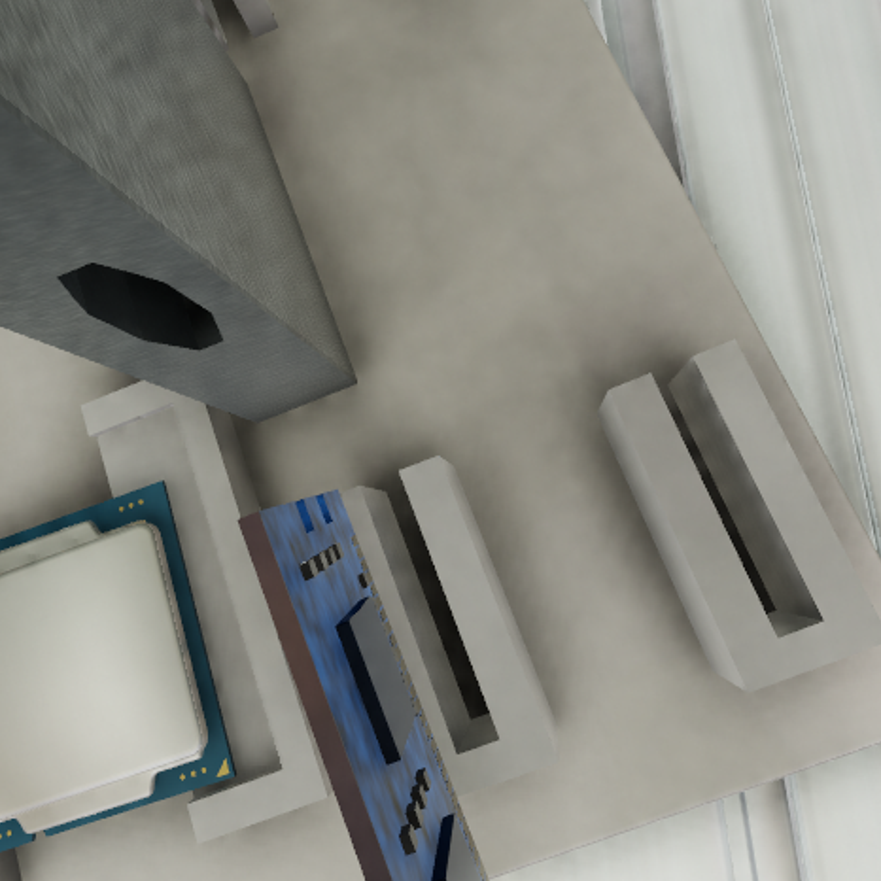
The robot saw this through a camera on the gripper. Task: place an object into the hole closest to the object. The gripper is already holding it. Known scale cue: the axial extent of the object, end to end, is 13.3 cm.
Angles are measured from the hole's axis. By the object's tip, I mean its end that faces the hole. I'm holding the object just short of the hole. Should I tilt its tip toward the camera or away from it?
Away from the camera.
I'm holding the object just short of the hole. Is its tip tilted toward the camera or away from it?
Toward the camera.
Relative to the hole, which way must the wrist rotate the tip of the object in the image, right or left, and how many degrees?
Right, 2 degrees
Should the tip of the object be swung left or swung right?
It should be swung right.
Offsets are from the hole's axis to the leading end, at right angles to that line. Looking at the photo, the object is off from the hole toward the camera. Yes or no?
Yes
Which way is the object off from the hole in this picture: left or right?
right
